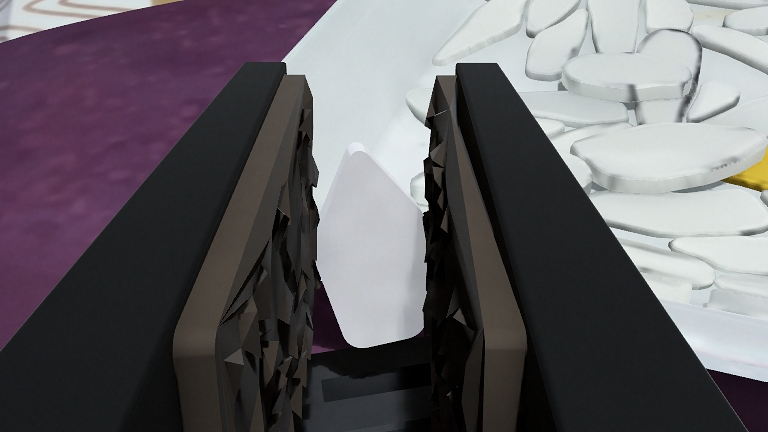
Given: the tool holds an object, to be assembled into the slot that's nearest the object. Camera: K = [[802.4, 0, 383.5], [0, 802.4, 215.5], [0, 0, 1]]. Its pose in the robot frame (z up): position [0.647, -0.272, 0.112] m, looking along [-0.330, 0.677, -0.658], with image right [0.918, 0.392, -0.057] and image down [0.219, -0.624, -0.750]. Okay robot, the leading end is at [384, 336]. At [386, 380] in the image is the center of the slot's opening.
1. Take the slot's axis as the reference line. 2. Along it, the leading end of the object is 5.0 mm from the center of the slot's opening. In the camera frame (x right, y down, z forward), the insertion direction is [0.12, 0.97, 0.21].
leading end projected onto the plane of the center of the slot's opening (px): [389, 378]

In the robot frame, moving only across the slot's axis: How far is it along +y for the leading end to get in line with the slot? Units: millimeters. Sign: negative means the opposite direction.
-1
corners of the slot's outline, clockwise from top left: [321, 379], [443, 360], [454, 381], [323, 402]

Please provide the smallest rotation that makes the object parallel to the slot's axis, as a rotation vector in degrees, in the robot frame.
[-6, -3, 0]
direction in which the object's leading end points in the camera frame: [0.12, 0.94, 0.31]
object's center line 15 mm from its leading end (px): [367, 205]
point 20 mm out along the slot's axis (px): [363, 202]

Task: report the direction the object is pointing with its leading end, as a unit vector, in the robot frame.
[0.21, -0.33, -0.92]

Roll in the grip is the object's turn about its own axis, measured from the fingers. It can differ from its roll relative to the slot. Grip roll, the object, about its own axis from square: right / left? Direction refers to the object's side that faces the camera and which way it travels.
right

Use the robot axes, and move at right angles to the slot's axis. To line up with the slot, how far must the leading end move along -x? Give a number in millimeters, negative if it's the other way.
0

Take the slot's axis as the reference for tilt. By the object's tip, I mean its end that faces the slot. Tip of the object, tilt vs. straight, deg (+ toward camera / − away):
-6.2°
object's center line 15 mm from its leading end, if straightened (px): [367, 201]
